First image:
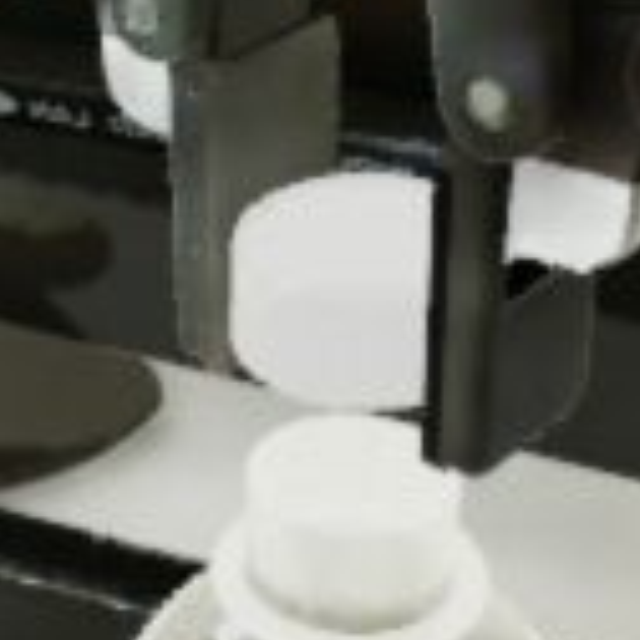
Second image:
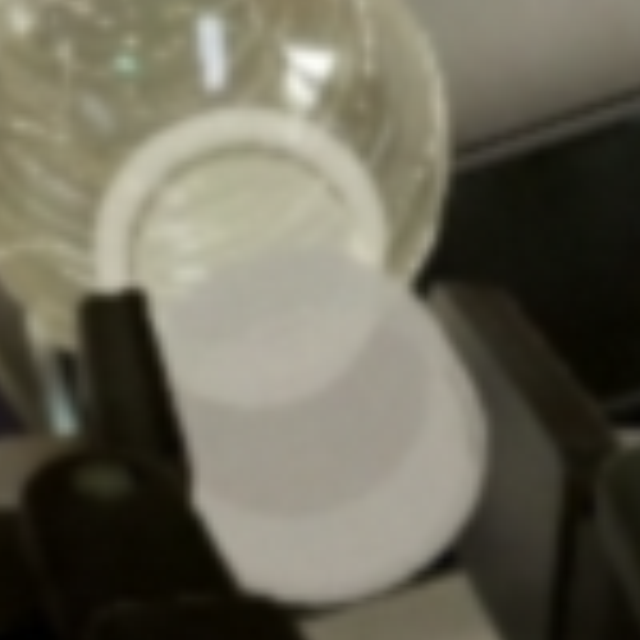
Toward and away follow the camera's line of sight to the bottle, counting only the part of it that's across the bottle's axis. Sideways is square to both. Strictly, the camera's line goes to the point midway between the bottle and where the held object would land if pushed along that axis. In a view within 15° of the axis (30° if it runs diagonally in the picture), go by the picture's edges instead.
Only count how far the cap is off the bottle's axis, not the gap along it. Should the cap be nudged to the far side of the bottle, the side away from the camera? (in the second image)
No

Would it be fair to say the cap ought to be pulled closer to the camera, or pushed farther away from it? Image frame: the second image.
pulled
